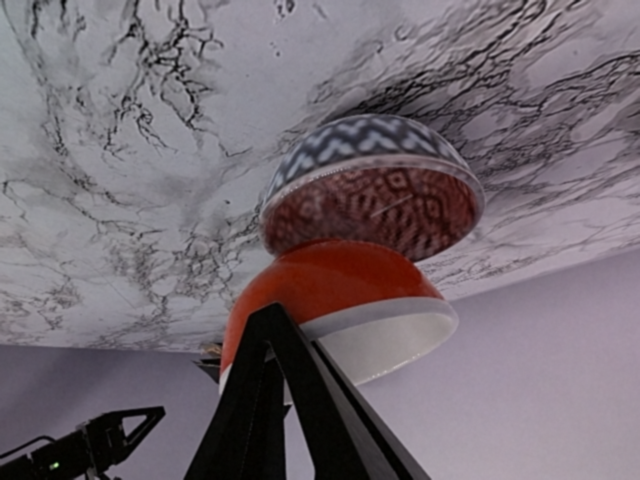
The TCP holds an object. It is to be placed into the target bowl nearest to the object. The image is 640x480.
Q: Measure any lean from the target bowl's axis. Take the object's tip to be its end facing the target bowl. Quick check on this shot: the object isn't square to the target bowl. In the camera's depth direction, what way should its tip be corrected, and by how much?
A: Toward the camera, 7°
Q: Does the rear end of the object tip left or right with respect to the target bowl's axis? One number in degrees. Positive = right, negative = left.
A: 13
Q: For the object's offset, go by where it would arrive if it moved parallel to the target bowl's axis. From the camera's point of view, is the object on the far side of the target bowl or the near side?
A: The far side
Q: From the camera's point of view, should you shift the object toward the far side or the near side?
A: The near side
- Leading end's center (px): [312, 265]
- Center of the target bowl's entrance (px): [368, 235]
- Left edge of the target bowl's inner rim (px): [266, 245]
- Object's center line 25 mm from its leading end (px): [324, 302]
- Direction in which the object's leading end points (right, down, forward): [-0.27, -0.79, 0.56]
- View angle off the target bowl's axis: 63 deg
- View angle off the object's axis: 60 deg
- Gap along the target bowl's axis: 7 mm
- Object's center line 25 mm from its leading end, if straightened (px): [315, 306]
